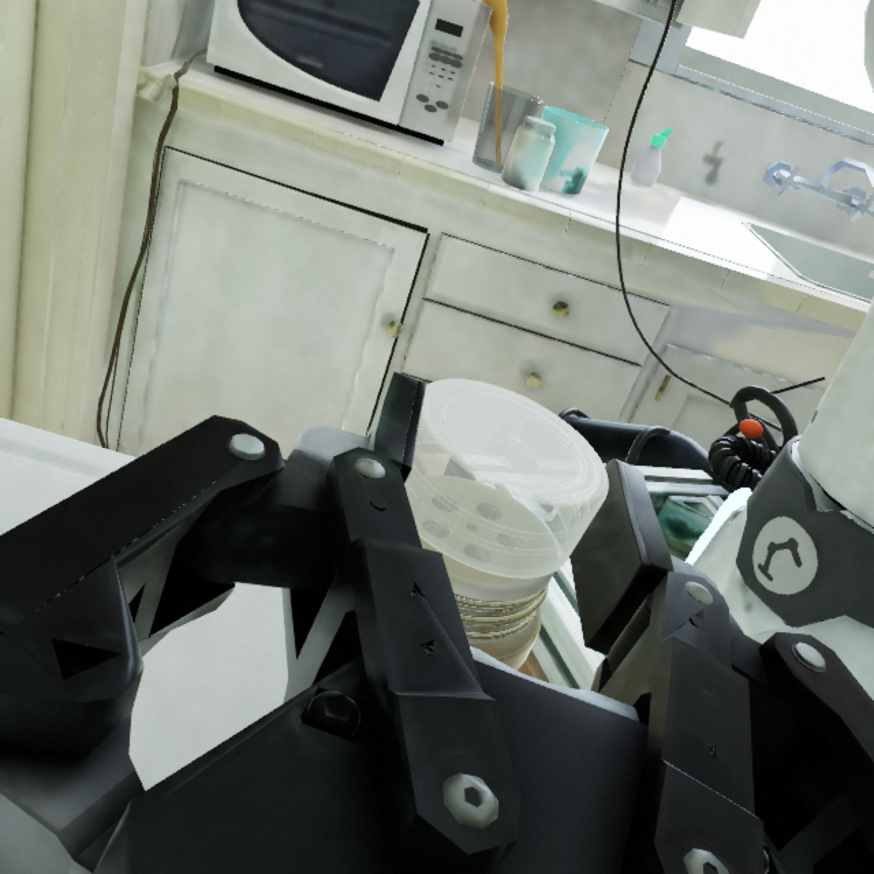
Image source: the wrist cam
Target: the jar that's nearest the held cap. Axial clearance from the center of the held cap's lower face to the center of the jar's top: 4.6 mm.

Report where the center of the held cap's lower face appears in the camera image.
(478, 504)
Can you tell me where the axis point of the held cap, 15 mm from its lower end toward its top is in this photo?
(507, 449)
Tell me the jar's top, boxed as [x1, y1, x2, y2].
[383, 472, 558, 589]
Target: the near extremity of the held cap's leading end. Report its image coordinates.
(456, 560)
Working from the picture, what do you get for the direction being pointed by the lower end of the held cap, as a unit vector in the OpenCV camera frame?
[-0.38, 0.79, 0.48]
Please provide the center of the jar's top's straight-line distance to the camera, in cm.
17.5 cm
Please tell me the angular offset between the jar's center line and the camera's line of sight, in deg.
57°
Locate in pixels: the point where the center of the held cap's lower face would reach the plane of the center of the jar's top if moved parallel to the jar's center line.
(471, 521)
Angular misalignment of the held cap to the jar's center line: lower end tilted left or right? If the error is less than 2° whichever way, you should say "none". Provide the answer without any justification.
Left
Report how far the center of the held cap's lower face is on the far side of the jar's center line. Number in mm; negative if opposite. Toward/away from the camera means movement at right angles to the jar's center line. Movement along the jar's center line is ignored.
1.7
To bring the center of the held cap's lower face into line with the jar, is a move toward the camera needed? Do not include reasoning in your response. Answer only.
Yes
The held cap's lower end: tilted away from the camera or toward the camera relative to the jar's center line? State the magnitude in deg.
0°
